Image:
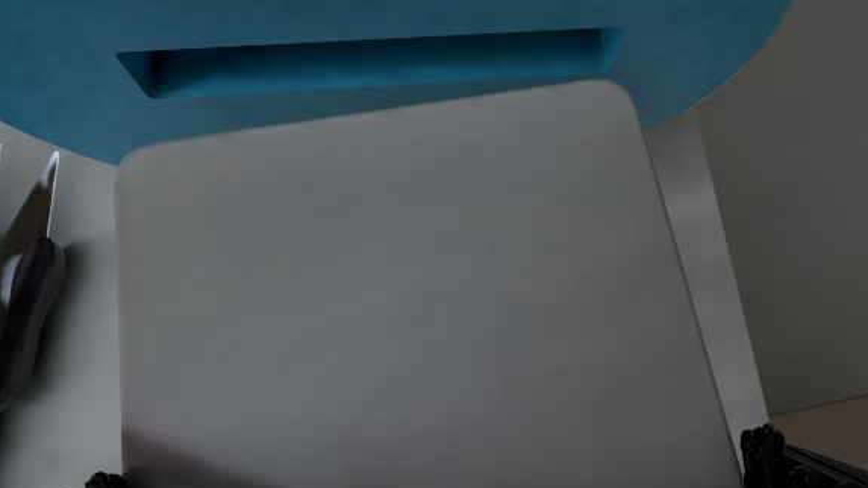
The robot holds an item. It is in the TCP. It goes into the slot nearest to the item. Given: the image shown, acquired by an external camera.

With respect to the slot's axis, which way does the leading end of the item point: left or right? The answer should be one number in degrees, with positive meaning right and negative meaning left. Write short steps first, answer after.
Leading end at [387, 126]
30 mm back along its center line: [420, 332]
If it were straight, that would be at [399, 335]
The difference has a component of 20.5 px right
At about 7.72 px/mm, that's 20.5 / 7.72 = 2.7 mm
Its rear end leans asin(2.7 / 30) = 5° that way, so its leading end points left
So: -5
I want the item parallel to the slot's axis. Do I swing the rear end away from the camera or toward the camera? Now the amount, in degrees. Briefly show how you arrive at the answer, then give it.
If it were straight, the item would be seen about 66° from end-on
It's seen about 65° from end-on
Its rear end leans 66 - 65 = 1° toward the camera, so its leading end points away from the camera
So: 1° away
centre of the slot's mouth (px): [384, 63]
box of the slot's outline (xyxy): [112, 26, 627, 99]
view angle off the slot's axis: 62°
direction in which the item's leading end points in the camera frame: [-0.21, -0.92, 0.34]
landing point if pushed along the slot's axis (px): [383, 62]
